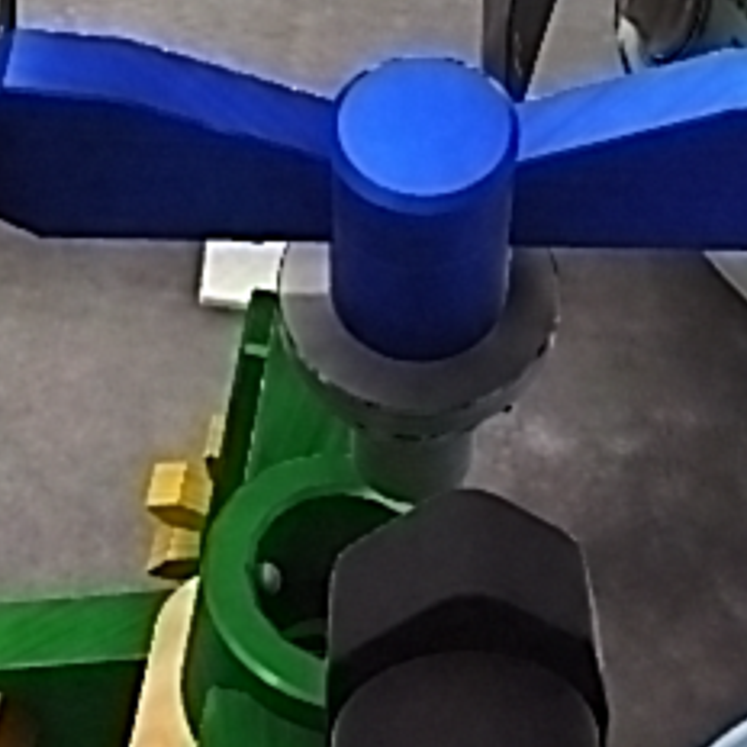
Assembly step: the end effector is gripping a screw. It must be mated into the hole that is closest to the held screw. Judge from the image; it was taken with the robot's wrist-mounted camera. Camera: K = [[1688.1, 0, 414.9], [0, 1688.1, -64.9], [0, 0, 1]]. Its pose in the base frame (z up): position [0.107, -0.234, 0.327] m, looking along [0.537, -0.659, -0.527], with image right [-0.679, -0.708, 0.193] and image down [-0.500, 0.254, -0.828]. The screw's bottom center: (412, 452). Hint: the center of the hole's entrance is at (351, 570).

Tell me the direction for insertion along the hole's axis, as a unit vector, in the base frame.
[0.00, 0.00, -1.00]
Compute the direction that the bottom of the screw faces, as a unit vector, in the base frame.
[0.05, -0.29, -0.96]
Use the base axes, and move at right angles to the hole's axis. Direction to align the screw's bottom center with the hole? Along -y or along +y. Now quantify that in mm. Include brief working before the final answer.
Move right ≈ -2.6 mm, along [-0.83, -0.56, 0.00]
Move to the far side ≈ -3.3 mm, along [0.56, -0.83, 0.00]
y: -2.6 × -0.56 + -3.3 × -0.83 = 4.2 mm
=> +y, 4.2 mm
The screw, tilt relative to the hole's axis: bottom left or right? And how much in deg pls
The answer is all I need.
Right, 7°
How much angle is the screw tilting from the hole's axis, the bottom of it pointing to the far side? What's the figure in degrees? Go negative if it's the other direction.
16
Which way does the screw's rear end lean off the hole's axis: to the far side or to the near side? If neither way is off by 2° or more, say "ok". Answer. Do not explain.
Near side
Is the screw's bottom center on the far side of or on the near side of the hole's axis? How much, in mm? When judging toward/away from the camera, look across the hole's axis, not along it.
Far side, 3.3 mm
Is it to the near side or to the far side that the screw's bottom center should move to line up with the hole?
Near side
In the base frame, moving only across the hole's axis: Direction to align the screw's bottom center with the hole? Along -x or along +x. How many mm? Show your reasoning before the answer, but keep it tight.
Move right ≈ -2.6 mm, along [-0.83, -0.56, 0.00]
Move to the far side ≈ -3.3 mm, along [0.56, -0.83, 0.00]
x: -2.6 × -0.83 + -3.3 × 0.56 = 0.3 mm
=> +x, 0.3 mm
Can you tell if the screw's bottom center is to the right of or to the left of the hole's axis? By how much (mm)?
Right, 2.6 mm
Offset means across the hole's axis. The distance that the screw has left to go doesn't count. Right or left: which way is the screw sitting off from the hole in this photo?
right
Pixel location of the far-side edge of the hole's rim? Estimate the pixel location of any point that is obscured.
(373, 492)
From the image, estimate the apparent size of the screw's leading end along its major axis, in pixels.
123 px
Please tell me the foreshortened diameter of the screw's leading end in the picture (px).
114 px
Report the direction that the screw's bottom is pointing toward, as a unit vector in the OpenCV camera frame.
[-0.02, 0.69, 0.72]
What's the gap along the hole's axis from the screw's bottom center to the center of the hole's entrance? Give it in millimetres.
15.2 mm
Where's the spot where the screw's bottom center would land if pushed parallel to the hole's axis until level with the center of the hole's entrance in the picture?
(383, 551)
